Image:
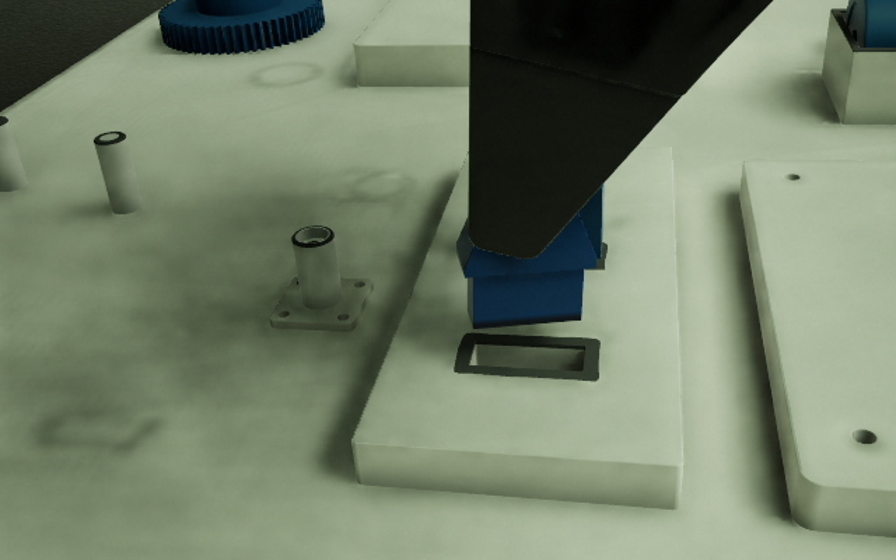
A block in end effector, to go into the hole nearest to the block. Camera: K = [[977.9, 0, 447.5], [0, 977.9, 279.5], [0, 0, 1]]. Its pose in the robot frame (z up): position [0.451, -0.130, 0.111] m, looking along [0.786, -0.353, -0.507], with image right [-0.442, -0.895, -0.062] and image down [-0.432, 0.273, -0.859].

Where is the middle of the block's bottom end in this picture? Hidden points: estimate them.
(523, 315)

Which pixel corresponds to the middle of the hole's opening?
(527, 355)

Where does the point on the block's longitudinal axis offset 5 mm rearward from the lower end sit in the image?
(524, 288)

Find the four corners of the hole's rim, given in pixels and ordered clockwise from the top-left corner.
(474, 340), (586, 346), (583, 371), (467, 365)

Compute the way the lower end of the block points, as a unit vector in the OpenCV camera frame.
[0.02, 0.89, 0.47]

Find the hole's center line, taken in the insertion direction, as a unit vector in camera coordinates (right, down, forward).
[0.06, 0.86, 0.51]

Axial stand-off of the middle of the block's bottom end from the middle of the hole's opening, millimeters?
7.0 mm

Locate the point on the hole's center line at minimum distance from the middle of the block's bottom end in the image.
(526, 320)

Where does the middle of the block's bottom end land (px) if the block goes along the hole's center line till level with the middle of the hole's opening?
(524, 349)

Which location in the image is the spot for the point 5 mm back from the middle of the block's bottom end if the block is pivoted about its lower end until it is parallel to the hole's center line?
(523, 289)

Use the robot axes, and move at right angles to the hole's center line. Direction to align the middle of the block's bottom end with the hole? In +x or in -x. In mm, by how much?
-x, 1.8 mm

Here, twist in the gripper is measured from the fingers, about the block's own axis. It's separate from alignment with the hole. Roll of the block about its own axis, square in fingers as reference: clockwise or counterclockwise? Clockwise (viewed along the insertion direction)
counterclockwise

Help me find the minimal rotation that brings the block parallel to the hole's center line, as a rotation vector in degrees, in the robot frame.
[-4, -1, 0]

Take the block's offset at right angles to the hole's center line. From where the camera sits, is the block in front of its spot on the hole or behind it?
behind

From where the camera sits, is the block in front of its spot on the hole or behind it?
behind

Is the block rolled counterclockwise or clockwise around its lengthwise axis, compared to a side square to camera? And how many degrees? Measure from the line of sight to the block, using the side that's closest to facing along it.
counterclockwise, 12 degrees

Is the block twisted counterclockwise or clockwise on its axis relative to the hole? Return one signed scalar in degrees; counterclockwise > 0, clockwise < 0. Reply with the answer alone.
18

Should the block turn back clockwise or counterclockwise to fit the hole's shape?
clockwise

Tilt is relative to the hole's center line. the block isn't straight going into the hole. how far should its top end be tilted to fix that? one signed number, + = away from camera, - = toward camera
-3°

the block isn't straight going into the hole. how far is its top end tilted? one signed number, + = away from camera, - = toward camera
+3°

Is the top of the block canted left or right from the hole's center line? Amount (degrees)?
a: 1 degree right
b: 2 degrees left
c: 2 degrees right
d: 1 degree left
c

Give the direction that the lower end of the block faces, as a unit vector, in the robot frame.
[-0.02, 0.06, -1.00]

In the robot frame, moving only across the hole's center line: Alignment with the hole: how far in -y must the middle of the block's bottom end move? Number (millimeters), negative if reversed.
-0.5

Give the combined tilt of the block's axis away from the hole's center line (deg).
4 degrees
